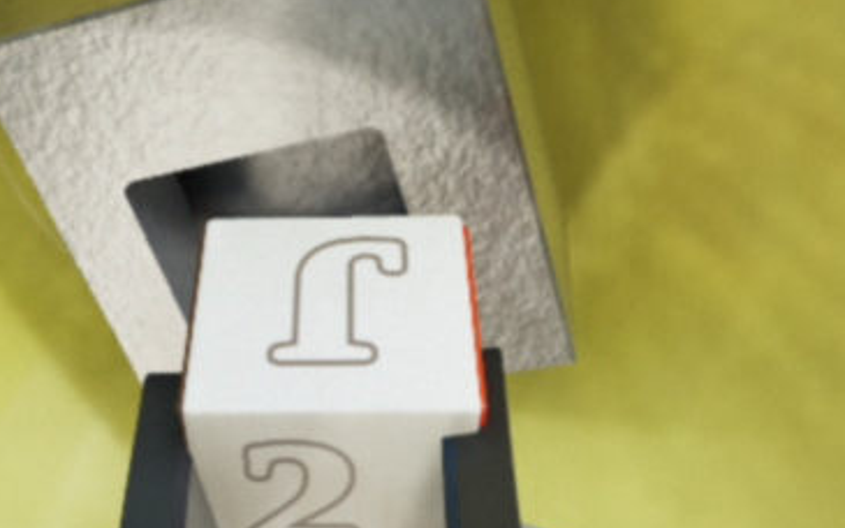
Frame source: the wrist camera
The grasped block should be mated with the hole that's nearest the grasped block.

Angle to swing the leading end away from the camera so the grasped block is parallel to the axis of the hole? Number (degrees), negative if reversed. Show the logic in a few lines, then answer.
Leading end at (335, 304)
30 mm back along its center line: (331, 497)
If it were straight, that would be at (305, 476)
The difference has a component of 17.8 px away from the camera
At about 6.28 px/mm, that's 17.8 / 6.28 = 2.8 mm
Its rear end leans asin(2.8 / 30) = 5° that way, so its leading end points towards the camera
Answer: 5
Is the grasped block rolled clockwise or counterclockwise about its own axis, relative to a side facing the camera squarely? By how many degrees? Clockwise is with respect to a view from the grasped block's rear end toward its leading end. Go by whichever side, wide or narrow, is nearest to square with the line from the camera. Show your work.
Across its leading end, its midline runs from (211, 305) to (460, 302)
Square to the camera, that would run from (211, 301) to (460, 306)
So it's rolled about 2° counterclockwise
Answer: 2 degrees counterclockwise
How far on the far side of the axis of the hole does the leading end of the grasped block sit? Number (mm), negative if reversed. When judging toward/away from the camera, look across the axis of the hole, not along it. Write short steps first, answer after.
Leading end at (335, 304), hole at (287, 261)
Gap along the axis ≈ 15.2 mm
Pushed straight in, it lands at (347, 234)
Its miss has a component of 38.2 px towards the camera
Scale that way ≈ 5.85 px/mm
Offset = 38.2 / 5.85 = 6.5 mm
Answer: -6.5
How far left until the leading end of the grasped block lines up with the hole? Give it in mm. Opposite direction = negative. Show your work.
Leading end at (335, 304), hole at (287, 261)
Gap along the axis ≈ 15.2 mm
Pushed straight in, it lands at (347, 234)
Its miss has a component of 53.1 px right
Scale that way ≈ 7.24 px/mm
Offset = 53.1 / 7.24 = 7.3 mm
Answer: 7.3
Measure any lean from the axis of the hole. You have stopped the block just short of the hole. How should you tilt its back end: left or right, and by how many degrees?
Left, 6°
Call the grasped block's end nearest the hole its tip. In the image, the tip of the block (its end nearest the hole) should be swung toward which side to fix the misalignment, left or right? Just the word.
right
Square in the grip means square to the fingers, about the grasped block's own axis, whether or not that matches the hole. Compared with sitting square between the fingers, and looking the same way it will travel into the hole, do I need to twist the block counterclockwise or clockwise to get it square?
counterclockwise
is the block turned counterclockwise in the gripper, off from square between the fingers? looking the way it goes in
no
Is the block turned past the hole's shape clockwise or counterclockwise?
clockwise
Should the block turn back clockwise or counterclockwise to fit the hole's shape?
counterclockwise
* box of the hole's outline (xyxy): [117, 124, 448, 375]
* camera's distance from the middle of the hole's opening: 16.7 cm
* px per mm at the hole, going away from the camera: 5.7
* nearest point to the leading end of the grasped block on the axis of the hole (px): (271, 331)
